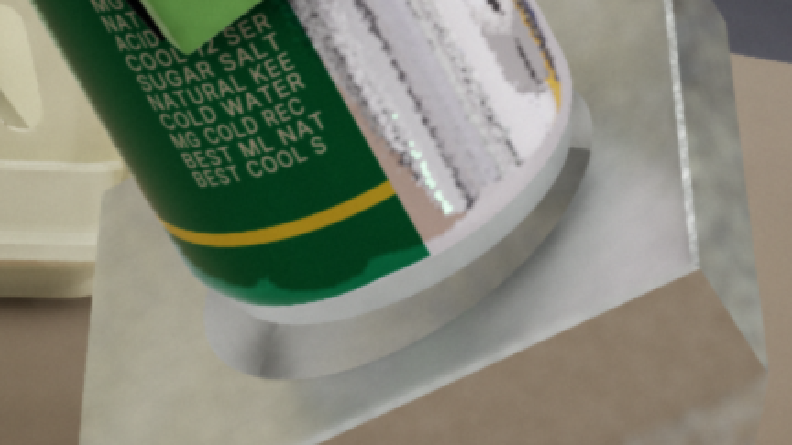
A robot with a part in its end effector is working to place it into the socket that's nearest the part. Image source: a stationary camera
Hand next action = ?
Tilt the part's rear end 4° to the left, pivoting on its leading end. Move the part 1.6 mm to the left and 3.4 mm further from the camera. Then slide it straight in.

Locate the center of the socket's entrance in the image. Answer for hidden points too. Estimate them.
[395, 221]

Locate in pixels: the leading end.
[399, 203]

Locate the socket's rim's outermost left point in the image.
[211, 347]

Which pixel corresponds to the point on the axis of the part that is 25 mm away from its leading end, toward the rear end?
[308, 43]

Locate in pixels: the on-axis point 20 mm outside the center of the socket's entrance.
[315, 103]

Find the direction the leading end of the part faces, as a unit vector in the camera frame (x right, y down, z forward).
[0.43, 0.77, 0.47]

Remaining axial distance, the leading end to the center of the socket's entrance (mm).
3.7 mm

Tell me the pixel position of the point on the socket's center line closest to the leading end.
[381, 199]

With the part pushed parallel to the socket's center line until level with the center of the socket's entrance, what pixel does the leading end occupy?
[413, 224]

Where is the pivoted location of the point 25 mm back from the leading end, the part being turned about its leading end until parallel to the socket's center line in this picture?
[297, 54]
